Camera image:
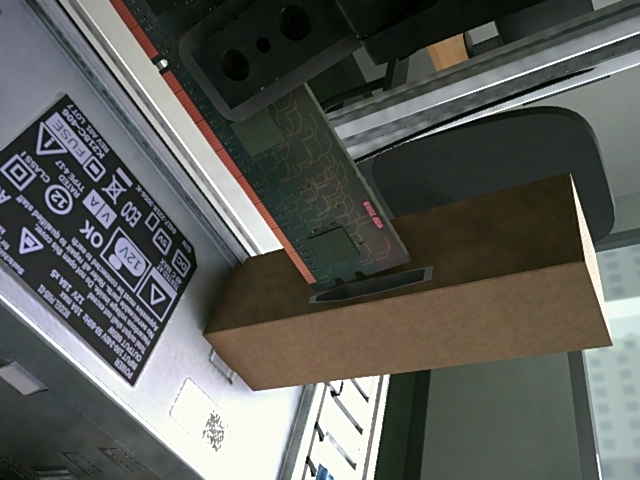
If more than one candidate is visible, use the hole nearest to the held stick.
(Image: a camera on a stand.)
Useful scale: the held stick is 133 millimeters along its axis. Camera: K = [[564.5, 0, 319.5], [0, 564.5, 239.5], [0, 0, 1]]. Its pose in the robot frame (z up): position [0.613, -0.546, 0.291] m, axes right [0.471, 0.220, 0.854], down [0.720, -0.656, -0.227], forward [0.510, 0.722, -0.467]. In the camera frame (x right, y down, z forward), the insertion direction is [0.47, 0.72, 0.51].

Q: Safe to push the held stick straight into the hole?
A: No. Swing the held stick's back end 10° closer to the camera, pivoting on its leading end. Then guide it straight in.
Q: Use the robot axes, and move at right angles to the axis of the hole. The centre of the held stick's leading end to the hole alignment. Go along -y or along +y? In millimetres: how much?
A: 0 mm
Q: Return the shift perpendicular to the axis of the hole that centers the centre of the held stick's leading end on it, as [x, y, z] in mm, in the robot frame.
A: [0.0, -0.2, 0.0]
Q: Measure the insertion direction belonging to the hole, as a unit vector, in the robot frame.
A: [1.00, 0.00, 0.00]
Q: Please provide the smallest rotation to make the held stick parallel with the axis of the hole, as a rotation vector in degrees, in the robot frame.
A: [0, 6, 8]
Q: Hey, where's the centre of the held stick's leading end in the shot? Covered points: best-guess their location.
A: (360,276)
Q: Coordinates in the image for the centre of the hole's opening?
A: (367,287)
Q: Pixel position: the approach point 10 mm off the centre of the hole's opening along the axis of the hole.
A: (351,261)
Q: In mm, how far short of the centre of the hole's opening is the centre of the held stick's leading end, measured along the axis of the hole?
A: 4 mm
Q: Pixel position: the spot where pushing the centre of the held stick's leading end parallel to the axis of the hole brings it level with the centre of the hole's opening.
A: (367,286)
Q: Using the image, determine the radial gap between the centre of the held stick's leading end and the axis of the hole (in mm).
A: 0
